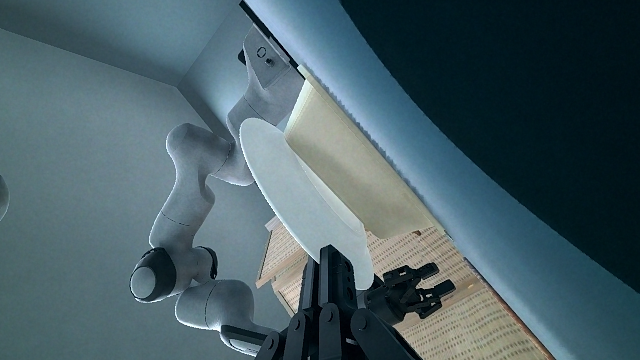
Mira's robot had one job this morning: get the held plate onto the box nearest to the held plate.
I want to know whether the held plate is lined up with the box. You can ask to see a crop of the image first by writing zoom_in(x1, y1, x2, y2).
zoom_in(240, 60, 450, 270)
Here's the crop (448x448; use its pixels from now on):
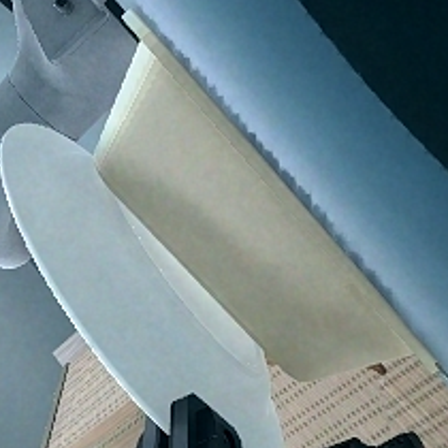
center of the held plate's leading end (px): [191, 264]
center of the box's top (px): [201, 258]
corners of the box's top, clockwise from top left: [86, 168], [123, 153], [275, 315], [300, 391]
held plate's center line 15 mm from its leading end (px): [168, 281]
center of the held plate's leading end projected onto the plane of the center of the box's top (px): [200, 256]
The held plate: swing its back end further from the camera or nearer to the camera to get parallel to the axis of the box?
further
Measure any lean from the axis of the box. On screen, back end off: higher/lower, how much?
Higher, 4°
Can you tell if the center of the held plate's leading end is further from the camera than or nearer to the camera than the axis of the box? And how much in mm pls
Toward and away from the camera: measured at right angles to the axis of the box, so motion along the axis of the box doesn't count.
Hard to tell from this view: somewhere between 9.0 mm nearer and 12.0 mm further. A closer look or another angle would help.
